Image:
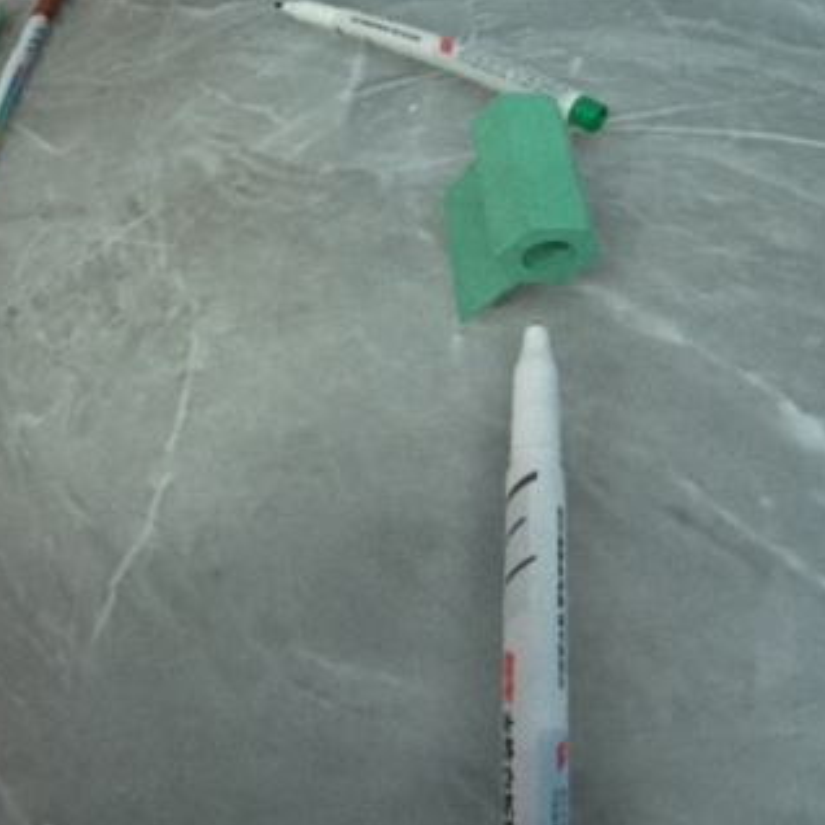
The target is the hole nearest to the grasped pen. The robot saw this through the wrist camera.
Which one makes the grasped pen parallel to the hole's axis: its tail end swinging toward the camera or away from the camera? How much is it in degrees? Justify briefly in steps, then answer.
If it were straight, the grasped pen would be seen about 61° from end-on
It's seen about 53° from end-on
Its tail end leans 61 - 53 = 8° toward the camera, so its leading end points away from the camera
So: away, 8°
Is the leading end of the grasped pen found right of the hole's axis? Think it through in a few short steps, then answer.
Leading end at [536, 321], hole at [548, 256]
Gap along the axis ≈ 15.7 mm
Pushed straight in, it lands at [524, 257]
Its miss has a component of 24.5 px left
Scale that way ≈ 4.98 px/mm
Offset = 24.5 / 4.98 = 4.9 mm
So: no
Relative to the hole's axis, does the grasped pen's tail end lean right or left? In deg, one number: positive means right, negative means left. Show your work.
Leading end at [536, 321]
50 mm back along its center line: [535, 571]
If it were straight, that would be at [582, 575]
The difference has a component of 43.8 px left
At about 5.91 px/mm, that's 43.8 / 5.91 = 7.4 mm
Its tail end leans asin(7.4 / 50) = 9° that way, so its leading end points right
So: -9
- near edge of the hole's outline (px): [546, 241]
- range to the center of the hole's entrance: 14.2 cm
